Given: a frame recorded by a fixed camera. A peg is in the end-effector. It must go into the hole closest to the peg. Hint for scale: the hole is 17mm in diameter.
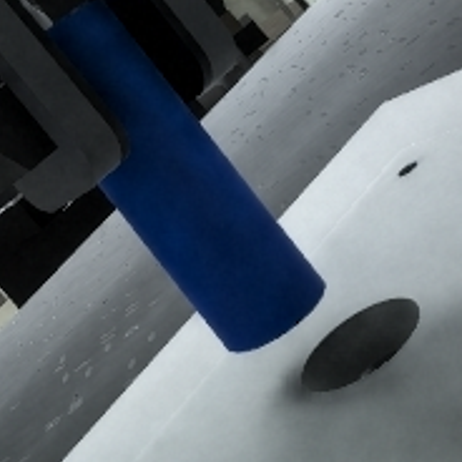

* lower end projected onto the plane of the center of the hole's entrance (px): [310, 356]
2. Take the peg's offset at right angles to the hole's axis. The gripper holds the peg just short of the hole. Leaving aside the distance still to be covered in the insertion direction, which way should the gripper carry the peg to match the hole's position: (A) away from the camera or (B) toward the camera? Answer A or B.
B
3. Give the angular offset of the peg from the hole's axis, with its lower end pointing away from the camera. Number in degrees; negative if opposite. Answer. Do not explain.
-3
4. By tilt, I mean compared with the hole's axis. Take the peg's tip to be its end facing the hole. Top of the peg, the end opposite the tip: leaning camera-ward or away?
Away
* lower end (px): [277, 318]
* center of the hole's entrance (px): [358, 343]
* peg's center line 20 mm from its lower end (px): [185, 200]
